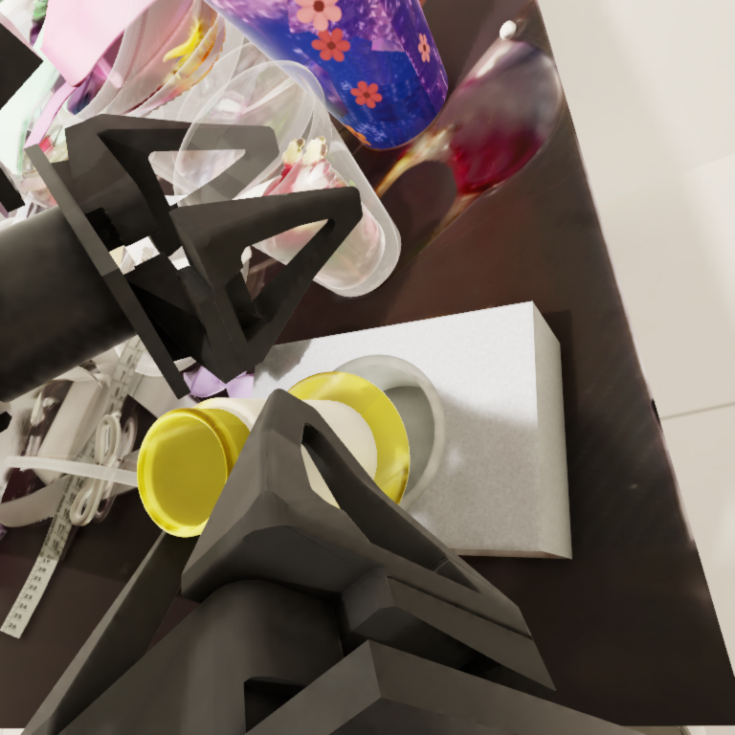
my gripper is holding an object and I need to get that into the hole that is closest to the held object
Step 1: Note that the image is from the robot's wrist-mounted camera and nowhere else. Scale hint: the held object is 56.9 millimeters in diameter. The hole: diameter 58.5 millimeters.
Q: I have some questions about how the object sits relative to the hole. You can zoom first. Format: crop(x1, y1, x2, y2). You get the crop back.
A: crop(80, 240, 510, 670)
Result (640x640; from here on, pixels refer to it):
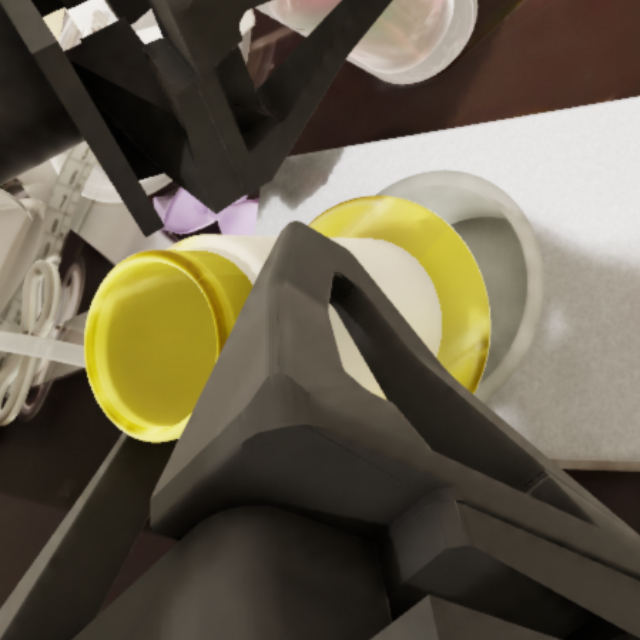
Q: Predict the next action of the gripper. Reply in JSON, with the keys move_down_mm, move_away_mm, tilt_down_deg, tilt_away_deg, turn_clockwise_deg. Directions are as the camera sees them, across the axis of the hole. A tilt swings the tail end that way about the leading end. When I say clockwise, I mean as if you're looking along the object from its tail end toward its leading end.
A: {"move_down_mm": -10.6, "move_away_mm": 8.6, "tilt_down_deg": -13, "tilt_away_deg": 7, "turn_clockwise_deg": 0}
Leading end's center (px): [375, 321]
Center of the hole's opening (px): [422, 292]
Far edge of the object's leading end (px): [279, 283]
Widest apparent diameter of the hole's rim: 229 px
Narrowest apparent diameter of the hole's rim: 191 px
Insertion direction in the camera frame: [0.49, 0.32, 0.81]
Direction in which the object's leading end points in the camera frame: [0.47, 0.08, 0.88]
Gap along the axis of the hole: 27 mm
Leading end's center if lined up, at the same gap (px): [365, 266]
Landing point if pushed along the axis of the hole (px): [433, 342]
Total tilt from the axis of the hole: 14°
